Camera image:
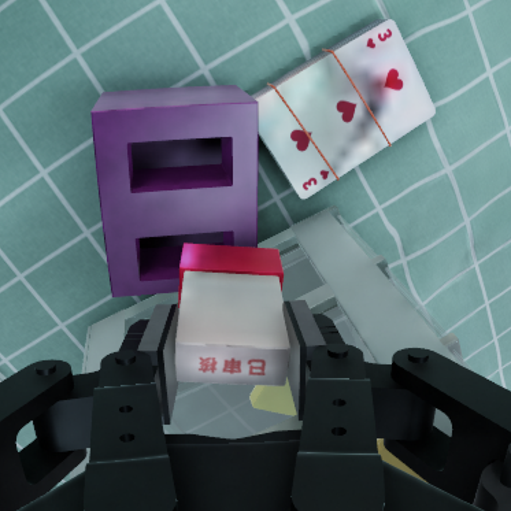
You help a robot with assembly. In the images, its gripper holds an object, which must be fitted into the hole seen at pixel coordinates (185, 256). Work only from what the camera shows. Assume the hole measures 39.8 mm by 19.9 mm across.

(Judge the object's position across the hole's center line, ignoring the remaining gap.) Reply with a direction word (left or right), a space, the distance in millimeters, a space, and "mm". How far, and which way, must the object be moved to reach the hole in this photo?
left 16 mm
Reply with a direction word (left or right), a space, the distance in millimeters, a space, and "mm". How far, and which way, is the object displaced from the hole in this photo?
right 16 mm
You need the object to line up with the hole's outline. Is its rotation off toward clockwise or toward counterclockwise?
It's off toward clockwise.
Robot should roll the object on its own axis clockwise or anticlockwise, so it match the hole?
anticlockwise
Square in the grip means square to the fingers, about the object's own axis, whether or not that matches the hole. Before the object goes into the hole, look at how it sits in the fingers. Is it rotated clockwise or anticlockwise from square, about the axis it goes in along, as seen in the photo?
It's rotated clockwise from square.
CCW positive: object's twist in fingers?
-6°
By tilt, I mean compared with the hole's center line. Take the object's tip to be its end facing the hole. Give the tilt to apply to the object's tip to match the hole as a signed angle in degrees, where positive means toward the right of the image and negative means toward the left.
-8°
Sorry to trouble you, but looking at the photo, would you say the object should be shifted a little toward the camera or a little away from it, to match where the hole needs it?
toward
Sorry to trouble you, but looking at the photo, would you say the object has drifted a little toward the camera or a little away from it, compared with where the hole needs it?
away
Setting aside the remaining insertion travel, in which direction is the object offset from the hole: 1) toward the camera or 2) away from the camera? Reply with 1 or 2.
2
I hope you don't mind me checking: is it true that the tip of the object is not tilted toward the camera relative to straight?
Yes
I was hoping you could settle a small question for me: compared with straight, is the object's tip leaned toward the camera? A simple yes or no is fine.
No
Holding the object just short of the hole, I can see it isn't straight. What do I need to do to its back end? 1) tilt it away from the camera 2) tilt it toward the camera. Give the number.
1
